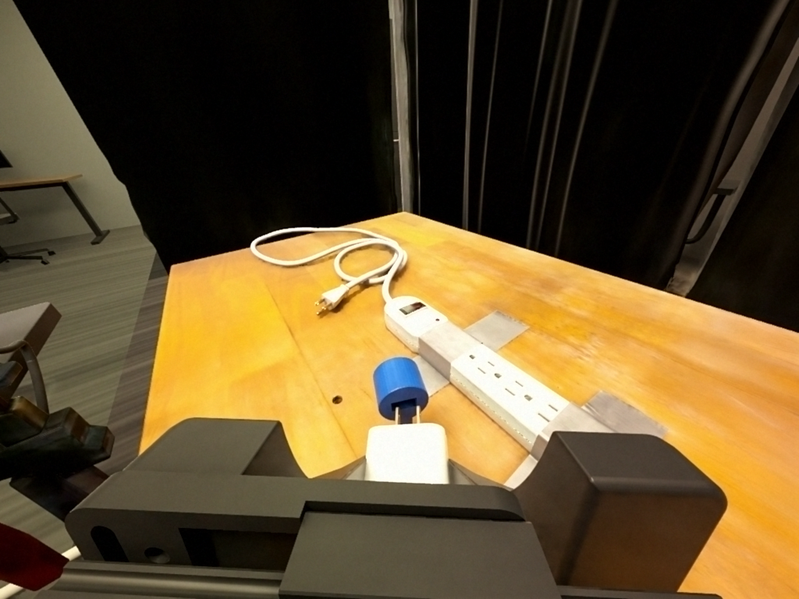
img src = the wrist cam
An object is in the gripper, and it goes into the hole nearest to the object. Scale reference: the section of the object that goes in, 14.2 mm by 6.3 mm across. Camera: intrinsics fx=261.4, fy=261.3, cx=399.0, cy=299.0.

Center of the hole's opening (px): [404, 404]
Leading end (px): [408, 407]
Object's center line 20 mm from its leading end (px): [407, 442]
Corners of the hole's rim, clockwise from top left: [390, 403], [416, 397], [416, 405], [391, 411]
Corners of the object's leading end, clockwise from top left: [396, 405], [419, 404], [420, 409], [398, 410]
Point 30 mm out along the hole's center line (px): [417, 453]
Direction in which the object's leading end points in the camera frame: [0.04, -0.66, 0.75]
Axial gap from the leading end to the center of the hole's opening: 2 mm
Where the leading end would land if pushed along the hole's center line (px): [407, 404]
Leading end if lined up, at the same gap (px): [405, 407]
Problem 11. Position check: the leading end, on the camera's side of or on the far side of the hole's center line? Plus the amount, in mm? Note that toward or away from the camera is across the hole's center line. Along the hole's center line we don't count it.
1 mm to the far side
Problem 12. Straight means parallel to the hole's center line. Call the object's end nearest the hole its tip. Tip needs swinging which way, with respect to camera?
Away from the camera.
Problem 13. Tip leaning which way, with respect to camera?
Toward the camera.
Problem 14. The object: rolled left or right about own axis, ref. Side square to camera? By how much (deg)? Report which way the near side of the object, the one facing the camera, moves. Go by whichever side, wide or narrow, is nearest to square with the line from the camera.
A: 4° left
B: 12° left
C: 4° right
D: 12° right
B
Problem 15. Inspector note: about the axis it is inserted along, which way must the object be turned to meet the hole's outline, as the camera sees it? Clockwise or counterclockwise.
clockwise
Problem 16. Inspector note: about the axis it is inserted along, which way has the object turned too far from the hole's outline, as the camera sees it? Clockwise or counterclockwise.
counterclockwise
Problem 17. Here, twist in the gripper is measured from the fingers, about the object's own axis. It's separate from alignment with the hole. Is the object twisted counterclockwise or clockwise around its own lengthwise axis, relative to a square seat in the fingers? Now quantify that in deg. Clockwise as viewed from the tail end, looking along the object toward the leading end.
13° counterclockwise
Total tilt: 18°
